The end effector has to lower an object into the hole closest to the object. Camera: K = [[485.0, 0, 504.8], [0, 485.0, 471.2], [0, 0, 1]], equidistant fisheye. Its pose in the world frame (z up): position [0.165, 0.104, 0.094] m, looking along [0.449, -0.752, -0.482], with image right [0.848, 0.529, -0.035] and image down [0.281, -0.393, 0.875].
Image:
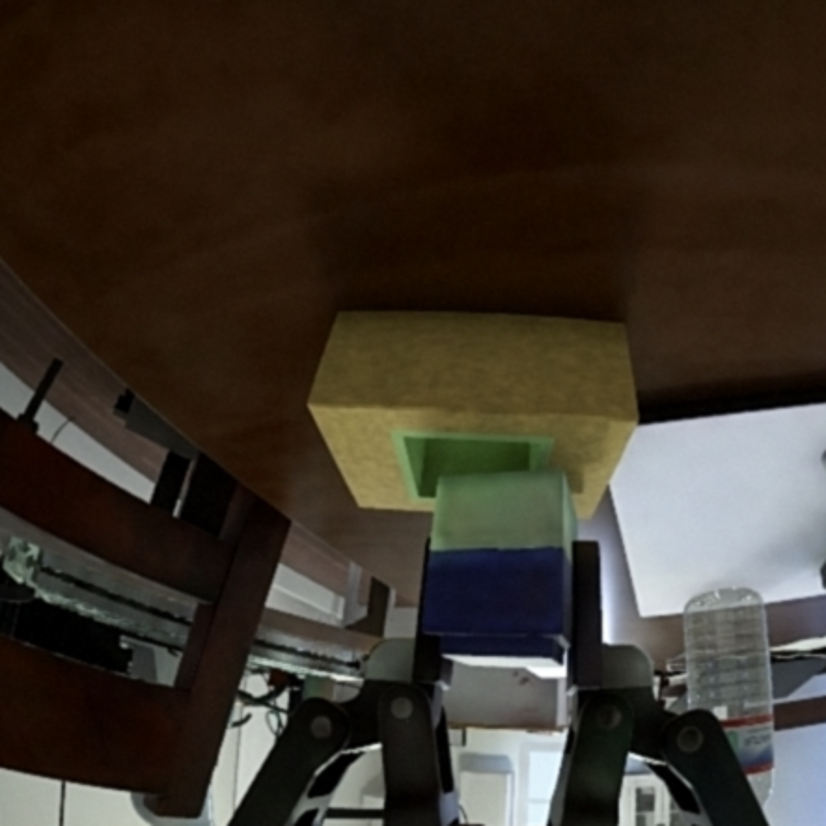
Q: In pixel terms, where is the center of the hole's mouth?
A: (472,473)

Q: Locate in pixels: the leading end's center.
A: (513,498)

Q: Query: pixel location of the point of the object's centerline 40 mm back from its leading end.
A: (505,647)

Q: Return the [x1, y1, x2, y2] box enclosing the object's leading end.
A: [437, 467, 577, 522]

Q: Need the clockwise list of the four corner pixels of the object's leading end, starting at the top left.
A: (437,476), (563,467), (577,517), (474,522)

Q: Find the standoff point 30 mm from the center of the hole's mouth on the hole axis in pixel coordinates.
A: (464,581)

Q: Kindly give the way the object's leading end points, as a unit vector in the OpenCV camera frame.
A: [0.05, -0.89, 0.46]

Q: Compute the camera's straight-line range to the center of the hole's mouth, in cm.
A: 13.0 cm

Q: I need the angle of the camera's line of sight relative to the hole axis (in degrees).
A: 62 deg

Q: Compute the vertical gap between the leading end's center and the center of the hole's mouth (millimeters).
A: 5.0 mm

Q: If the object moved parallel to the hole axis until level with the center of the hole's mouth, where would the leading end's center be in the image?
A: (513,482)

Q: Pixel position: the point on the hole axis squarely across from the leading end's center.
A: (471,489)

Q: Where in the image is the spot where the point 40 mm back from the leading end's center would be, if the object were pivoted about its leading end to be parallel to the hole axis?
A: (508,647)

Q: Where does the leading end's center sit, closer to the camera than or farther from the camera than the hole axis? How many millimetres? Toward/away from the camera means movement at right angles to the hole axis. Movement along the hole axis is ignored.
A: farther, 4.1 mm

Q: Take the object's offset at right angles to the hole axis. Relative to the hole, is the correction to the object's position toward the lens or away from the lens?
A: Toward the lens

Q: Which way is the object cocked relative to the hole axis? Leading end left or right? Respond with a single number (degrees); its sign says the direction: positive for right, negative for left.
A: 1

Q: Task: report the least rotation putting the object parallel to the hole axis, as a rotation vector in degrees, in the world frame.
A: [-2, 0, 0]

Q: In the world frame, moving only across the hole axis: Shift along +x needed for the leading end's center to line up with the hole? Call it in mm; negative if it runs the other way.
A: -11.8

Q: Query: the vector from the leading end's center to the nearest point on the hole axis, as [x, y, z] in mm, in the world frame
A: [-11.8, -2.0, 0.0]

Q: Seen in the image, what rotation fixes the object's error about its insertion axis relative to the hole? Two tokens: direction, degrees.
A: clockwise 16

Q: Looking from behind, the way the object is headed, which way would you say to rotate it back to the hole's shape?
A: Clockwise.

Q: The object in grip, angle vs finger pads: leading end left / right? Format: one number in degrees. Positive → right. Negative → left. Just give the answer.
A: 1

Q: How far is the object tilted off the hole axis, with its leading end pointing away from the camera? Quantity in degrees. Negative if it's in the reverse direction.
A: -1

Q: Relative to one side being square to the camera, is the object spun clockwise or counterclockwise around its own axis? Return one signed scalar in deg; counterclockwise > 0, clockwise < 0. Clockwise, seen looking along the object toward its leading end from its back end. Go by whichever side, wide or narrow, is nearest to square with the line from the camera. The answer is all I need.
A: 14

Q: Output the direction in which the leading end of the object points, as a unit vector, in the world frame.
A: [0.00, 0.03, -1.00]

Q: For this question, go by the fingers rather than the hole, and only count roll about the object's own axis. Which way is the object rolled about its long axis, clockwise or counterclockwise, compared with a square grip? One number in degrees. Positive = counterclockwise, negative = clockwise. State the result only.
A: 12

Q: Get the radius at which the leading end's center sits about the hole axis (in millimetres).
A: 12.0 mm

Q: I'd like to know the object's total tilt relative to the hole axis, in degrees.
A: 2 deg
